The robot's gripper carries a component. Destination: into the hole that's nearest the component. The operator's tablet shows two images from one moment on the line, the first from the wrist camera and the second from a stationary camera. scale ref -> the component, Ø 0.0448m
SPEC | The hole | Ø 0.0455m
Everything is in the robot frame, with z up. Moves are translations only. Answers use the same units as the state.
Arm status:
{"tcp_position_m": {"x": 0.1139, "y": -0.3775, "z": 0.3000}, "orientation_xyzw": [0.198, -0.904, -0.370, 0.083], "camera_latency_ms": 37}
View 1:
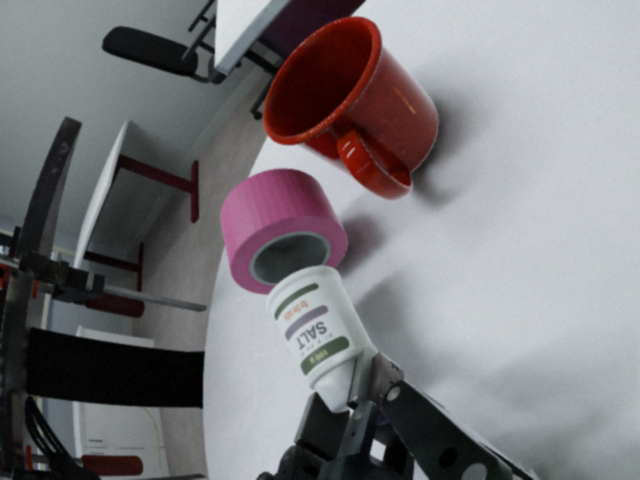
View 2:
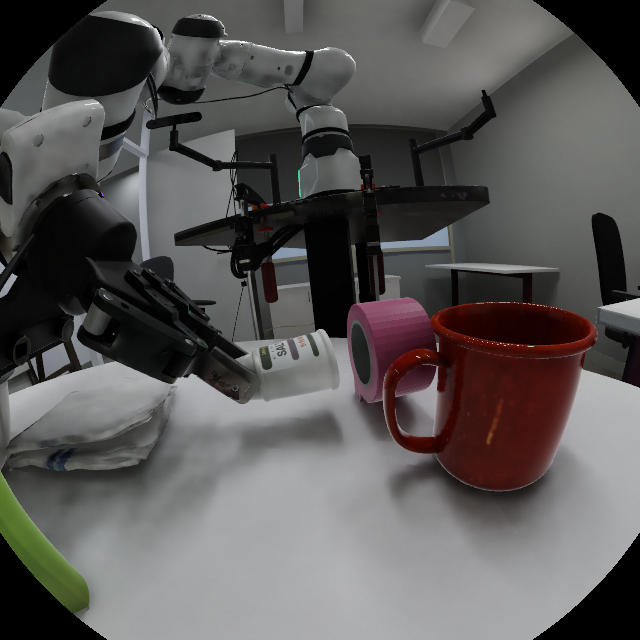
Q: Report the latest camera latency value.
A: 37 ms
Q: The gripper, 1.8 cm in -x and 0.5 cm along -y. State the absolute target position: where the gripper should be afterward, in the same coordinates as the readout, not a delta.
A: {"x": 0.0959, "y": -0.3825, "z": 0.3000}
